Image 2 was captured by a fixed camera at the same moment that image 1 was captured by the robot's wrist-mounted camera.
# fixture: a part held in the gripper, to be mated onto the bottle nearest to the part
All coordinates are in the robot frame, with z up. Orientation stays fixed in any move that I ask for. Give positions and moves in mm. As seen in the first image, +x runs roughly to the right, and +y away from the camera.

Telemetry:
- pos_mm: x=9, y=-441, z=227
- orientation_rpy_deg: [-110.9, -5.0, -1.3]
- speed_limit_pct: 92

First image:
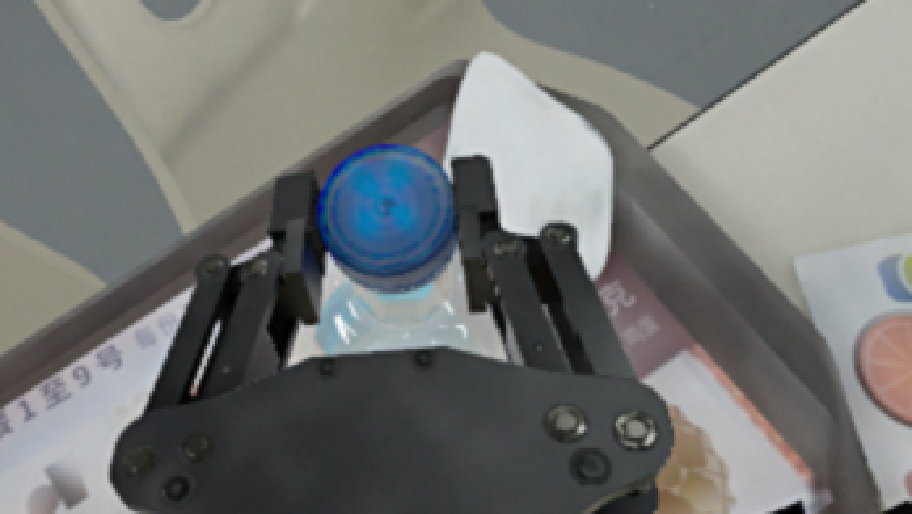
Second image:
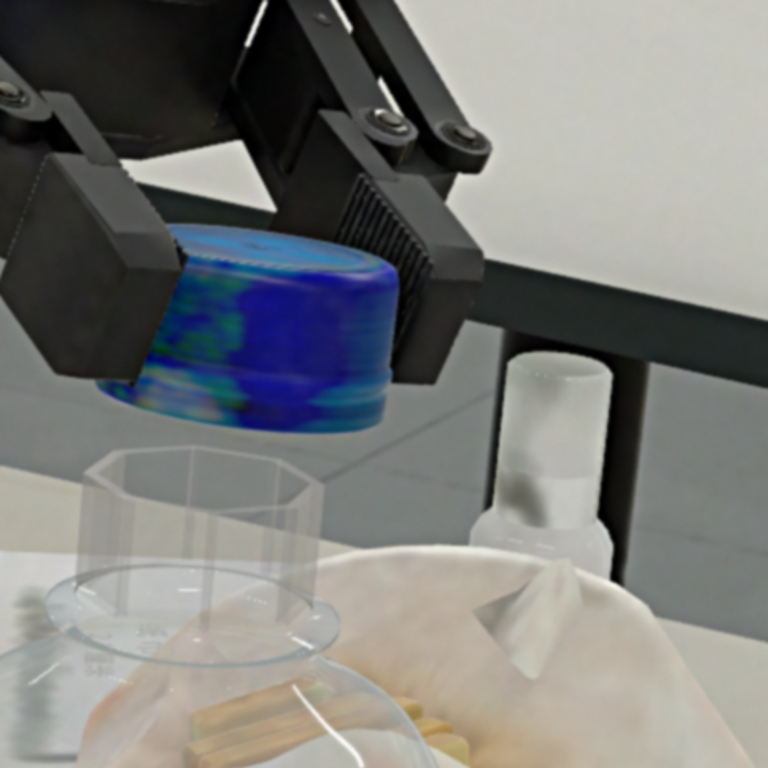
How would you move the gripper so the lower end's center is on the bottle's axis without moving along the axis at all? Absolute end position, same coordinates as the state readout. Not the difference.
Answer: x=10, y=-445, z=227
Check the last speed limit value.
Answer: 92%
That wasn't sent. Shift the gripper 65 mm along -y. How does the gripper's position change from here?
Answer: x=0, y=-65, z=0
